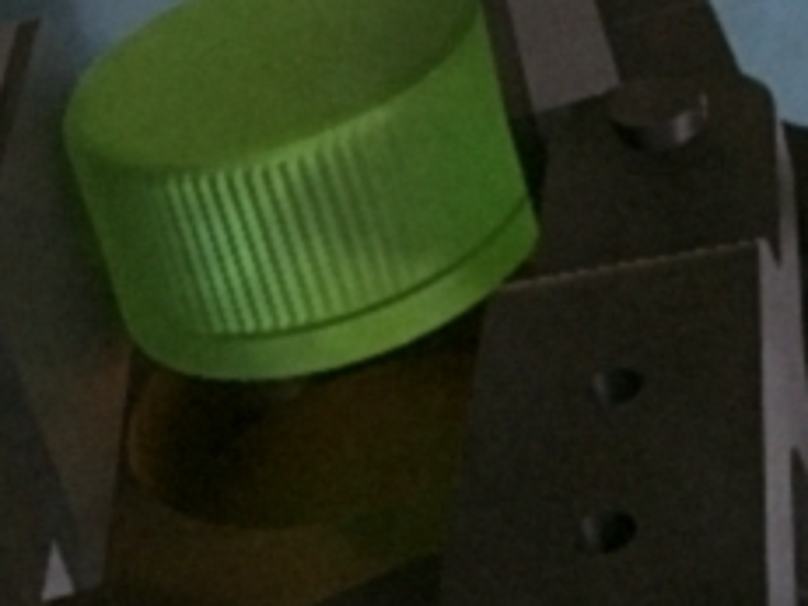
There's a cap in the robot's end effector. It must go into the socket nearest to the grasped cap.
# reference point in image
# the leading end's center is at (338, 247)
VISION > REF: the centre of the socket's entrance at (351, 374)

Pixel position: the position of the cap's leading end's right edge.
(545, 174)
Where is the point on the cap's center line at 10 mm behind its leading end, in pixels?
(296, 121)
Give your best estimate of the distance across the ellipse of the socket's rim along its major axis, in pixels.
467
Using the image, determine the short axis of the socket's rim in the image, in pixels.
250
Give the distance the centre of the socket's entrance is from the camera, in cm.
16.7 cm
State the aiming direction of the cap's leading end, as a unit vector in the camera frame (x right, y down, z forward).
[0.26, 0.90, 0.34]
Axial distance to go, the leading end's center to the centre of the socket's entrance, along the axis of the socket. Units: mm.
6 mm
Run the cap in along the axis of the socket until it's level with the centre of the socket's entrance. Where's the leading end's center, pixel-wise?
(360, 316)
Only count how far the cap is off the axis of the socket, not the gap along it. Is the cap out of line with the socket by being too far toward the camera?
No
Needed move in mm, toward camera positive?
7 mm
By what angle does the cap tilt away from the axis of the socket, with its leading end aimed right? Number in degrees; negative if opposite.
1
